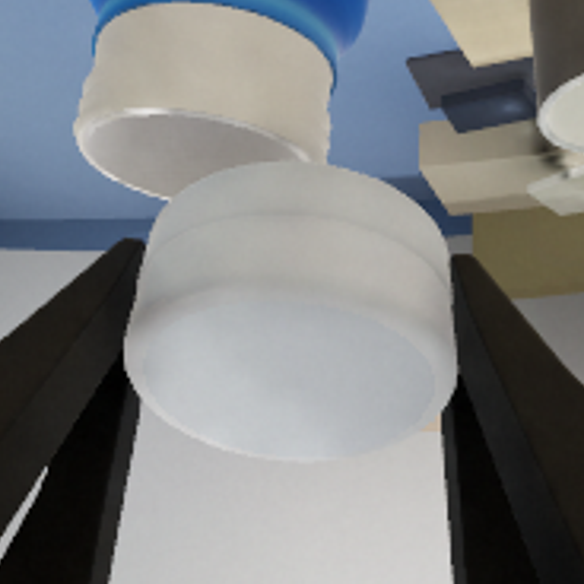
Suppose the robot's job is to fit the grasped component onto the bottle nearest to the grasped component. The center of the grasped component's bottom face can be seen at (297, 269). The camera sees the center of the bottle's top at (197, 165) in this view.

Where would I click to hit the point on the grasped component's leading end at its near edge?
(319, 159)
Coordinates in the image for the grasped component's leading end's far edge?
(280, 353)
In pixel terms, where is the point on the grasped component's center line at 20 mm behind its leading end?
(288, 389)
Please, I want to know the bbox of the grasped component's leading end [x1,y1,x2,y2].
[149, 157, 448, 355]
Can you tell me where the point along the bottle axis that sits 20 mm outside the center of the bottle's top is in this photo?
(177, 305)
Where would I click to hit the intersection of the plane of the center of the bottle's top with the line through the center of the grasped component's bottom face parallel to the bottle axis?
(304, 191)
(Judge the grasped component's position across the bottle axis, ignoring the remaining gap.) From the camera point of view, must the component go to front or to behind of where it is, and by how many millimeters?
To front, 5 mm
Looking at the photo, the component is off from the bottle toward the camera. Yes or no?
No
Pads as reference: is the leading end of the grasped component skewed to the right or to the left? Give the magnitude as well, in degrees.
0 degrees
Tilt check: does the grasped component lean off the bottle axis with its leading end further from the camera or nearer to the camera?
further
